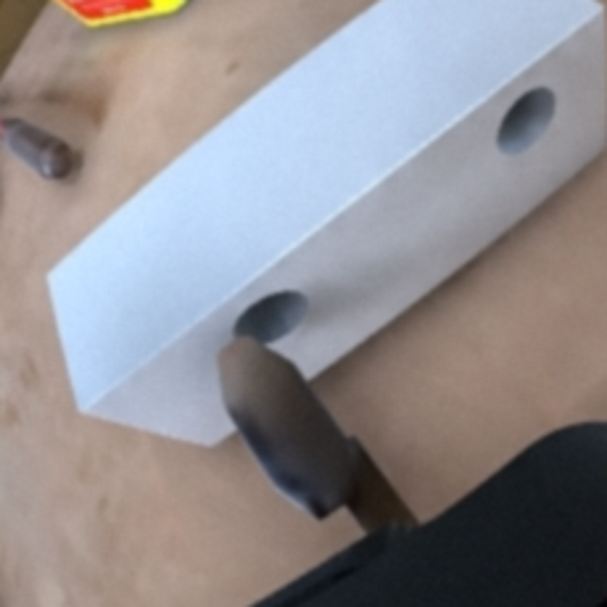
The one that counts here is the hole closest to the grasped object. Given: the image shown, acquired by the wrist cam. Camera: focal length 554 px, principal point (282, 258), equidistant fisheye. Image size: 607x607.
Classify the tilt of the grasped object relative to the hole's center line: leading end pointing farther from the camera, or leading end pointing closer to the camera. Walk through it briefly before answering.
If it were straight, the grasped object would be seen about 59° from end-on
It's seen about 70° from end-on
Its rear end leans 70 - 59 = 11° farther from the camera, so its leading end points closer to the camera
=> Closer
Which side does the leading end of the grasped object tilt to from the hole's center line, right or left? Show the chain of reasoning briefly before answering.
Leading end at (233, 348)
30 mm back along its center line: (312, 461)
If it were straight, that would be at (292, 466)
The difference has a component of 18.7 px right
At about 5.03 px/mm, that's 18.7 / 5.03 = 3.7 mm
Its rear end leans asin(3.7 / 30) = 7° that way, so its leading end points left
=> Left
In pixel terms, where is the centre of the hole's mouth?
(271, 319)
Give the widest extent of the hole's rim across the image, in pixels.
84
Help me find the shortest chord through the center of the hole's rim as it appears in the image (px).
43
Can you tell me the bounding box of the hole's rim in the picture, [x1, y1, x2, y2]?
[233, 290, 308, 346]
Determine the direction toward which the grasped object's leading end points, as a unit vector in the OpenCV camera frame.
[-0.56, -0.72, 0.42]
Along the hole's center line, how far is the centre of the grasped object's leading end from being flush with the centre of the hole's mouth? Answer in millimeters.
3.4 mm
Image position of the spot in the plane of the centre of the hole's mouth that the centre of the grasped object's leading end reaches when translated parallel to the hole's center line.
(227, 336)
